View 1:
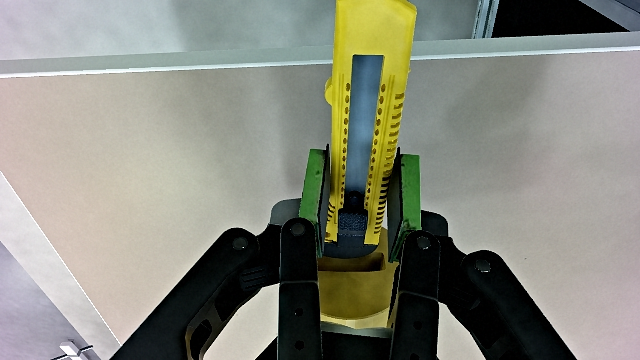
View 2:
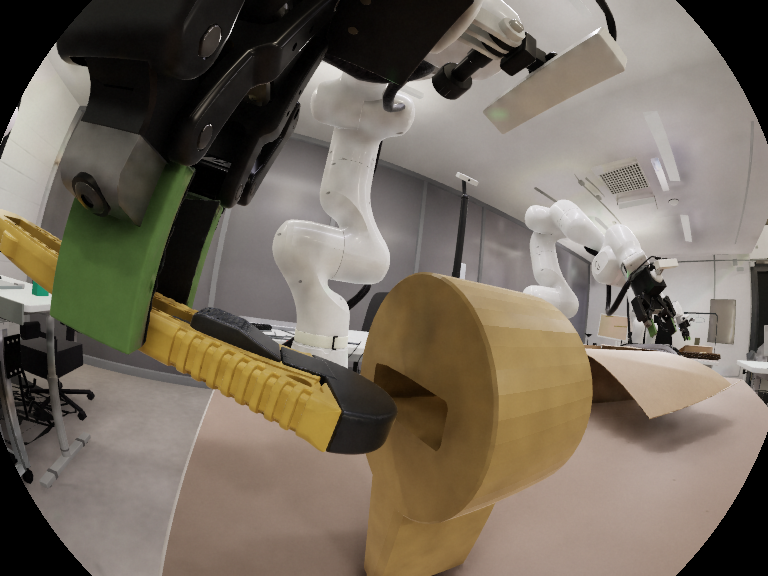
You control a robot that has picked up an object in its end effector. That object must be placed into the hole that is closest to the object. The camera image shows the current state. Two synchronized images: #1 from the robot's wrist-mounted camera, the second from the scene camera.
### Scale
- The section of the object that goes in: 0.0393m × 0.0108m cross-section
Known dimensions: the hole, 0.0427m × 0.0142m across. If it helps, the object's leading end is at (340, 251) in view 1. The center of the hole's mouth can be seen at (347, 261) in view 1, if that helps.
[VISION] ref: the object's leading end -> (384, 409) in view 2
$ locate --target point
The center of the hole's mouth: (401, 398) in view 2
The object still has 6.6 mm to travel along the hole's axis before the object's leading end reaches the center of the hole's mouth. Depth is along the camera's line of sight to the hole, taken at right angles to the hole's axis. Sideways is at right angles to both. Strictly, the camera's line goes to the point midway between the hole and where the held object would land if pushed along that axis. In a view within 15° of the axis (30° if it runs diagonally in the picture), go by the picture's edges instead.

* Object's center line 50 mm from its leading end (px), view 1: (342, 202)
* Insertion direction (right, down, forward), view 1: [0.02, 0.77, 0.63]
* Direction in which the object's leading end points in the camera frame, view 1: [0.03, 0.60, 0.80]
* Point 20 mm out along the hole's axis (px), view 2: (332, 398)
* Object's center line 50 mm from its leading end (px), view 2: (192, 346)
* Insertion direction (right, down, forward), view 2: [0.91, 0.15, 0.39]
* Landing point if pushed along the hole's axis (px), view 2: (406, 409)
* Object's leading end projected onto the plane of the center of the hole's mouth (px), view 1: (340, 259)
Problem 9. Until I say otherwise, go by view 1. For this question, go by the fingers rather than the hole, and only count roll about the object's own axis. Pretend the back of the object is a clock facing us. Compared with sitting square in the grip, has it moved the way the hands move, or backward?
It has moved backward, 1.8°.
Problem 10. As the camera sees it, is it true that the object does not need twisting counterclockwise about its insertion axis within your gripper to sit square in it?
Yes
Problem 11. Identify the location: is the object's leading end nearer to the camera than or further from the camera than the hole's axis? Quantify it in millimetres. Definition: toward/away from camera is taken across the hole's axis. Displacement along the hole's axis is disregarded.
Further, 2 mm
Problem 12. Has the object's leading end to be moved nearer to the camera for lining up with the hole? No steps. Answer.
Yes
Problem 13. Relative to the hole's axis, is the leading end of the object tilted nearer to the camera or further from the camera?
Further
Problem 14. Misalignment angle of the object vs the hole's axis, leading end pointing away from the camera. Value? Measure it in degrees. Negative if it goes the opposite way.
13.9
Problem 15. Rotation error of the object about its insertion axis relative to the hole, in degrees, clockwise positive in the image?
+4.1
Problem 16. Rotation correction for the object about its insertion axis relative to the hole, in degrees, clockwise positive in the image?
-4.1
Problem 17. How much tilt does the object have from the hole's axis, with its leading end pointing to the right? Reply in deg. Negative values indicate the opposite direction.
-0.4
